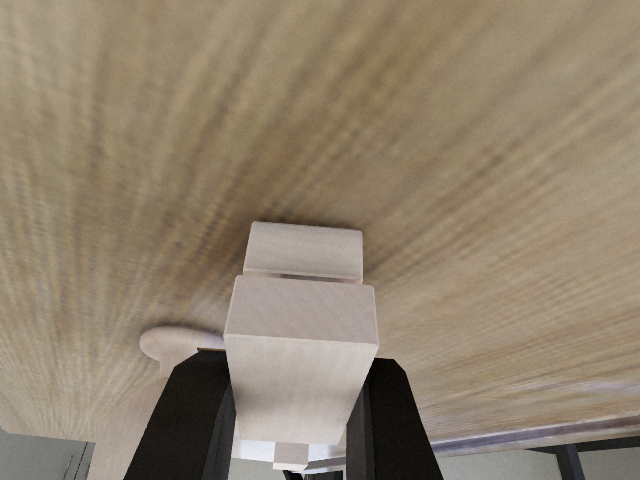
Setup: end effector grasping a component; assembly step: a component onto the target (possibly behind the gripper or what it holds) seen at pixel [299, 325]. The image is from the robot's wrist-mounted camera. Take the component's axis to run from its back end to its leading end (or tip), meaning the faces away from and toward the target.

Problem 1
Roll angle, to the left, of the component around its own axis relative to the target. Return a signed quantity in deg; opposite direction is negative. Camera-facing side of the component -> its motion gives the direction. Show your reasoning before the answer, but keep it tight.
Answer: Across its leading end, its midline runs from (242, 344) to (352, 352)
Matched to the target, that would run from (242, 344) to (352, 351)
So it's rolled about 1° to the right
So: -1
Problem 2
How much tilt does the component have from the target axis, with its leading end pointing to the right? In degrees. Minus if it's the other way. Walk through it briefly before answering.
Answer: Leading end at (298, 348)
10 mm back along its center line: (295, 385)
If it were straight, that would be at (294, 387)
The difference has a component of 0.6 px to the right
At about 4.02 px/mm, that's 0.6 / 4.02 = 0.1 mm
Its back end leans asin(0.1 / 10) = 1° that way, so its leading end points to the left
So: -1
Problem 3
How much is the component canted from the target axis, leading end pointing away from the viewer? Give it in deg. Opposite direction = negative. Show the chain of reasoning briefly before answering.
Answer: If it were straight, the component would be seen about 71° from end-on
It's seen about 62° from end-on
Its back end leans 71 - 62 = 9° toward the viewer, so its leading end points away from the viewer
So: 9
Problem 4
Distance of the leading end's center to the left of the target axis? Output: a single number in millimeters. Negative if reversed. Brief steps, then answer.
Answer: Leading end at (298, 348), target at (299, 325)
Gap along the axis ≈ 10.5 mm
Pushed straight on, it lands at (301, 311)
Its miss has a component of 0.6 px to the right
Scale that way ≈ 3.44 px/mm
Offset = 0.6 / 3.44 = 0.2 mm
So: -0.2
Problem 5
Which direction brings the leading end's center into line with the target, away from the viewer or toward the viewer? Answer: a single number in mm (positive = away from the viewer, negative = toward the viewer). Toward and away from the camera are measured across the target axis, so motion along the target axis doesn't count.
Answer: 9.8
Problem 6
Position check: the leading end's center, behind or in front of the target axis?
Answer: in front
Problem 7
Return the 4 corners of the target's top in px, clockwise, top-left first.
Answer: (240, 270), (365, 280), (337, 360), (256, 354)
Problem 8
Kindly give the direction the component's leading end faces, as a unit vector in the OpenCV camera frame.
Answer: [0.02, -0.72, 0.69]
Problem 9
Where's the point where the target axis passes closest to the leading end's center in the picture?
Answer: (296, 359)
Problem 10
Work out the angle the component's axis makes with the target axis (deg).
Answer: 9
